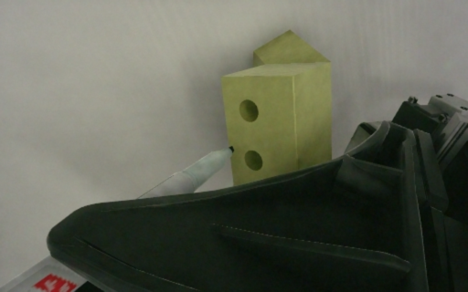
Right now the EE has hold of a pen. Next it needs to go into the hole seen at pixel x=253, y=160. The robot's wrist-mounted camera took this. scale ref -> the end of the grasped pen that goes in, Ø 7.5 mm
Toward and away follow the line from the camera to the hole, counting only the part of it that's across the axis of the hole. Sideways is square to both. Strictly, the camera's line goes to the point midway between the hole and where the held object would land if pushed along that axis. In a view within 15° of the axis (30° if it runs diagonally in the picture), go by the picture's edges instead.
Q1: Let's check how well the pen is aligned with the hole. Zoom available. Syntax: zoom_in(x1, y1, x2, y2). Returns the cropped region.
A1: zoom_in(180, 70, 290, 180)
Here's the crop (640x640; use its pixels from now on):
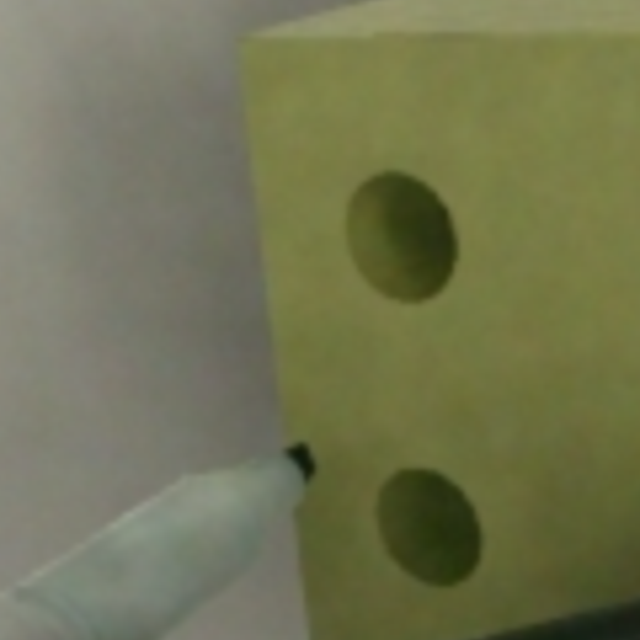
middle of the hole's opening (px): [428, 527]
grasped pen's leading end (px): [307, 458]
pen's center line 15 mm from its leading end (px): [192, 542]
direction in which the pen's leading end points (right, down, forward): [0.52, -0.37, 0.77]
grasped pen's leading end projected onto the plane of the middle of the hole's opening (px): [323, 449]
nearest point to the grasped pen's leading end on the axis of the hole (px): [412, 537]
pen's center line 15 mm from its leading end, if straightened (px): [175, 532]

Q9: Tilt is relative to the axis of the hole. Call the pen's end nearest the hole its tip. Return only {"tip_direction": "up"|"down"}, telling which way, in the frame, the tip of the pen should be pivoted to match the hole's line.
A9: {"tip_direction": "down"}

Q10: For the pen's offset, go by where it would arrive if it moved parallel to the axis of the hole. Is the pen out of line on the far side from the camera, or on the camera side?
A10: On the far side from the camera, 5 mm.

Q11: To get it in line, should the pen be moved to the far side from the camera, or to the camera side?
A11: To the camera side, 5 mm.

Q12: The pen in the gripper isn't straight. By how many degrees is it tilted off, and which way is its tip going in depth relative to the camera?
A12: 3.2°, tip away from the camera

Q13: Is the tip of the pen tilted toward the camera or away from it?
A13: away
